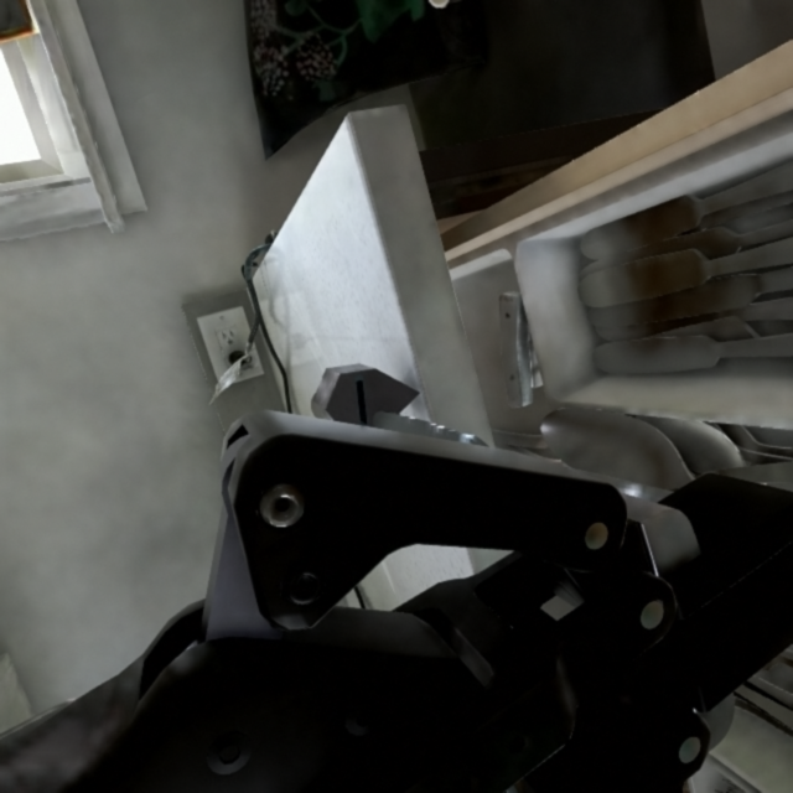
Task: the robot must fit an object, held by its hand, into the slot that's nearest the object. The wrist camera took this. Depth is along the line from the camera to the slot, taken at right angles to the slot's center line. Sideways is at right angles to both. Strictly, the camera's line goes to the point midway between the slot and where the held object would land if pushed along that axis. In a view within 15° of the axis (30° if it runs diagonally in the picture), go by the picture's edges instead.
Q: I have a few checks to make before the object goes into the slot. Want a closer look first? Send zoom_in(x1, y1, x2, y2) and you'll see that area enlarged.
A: zoom_in(310, 360, 460, 510)
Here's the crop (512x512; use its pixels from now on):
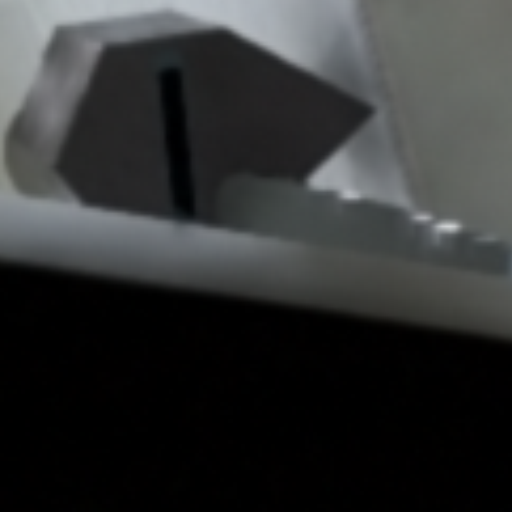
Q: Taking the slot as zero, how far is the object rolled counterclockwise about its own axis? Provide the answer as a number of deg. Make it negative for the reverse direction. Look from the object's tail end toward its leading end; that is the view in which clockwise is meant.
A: 14
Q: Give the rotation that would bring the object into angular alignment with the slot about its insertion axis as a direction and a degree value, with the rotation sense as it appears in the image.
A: clockwise 14 deg
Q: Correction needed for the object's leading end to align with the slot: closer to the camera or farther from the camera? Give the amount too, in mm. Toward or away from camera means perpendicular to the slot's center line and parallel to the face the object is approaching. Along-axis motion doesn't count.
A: Closer, 7 mm
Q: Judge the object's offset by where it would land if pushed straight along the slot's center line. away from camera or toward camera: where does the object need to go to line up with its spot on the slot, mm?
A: toward camera, 7 mm
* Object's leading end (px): [222, 225]
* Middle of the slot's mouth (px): [177, 145]
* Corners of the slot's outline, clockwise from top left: [157, 69], [180, 66], [196, 219], [174, 223]
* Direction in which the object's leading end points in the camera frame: [-0.46, -0.09, 0.88]
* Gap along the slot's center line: 16 mm
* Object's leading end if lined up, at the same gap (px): [209, 162]
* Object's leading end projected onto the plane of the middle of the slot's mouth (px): [190, 206]
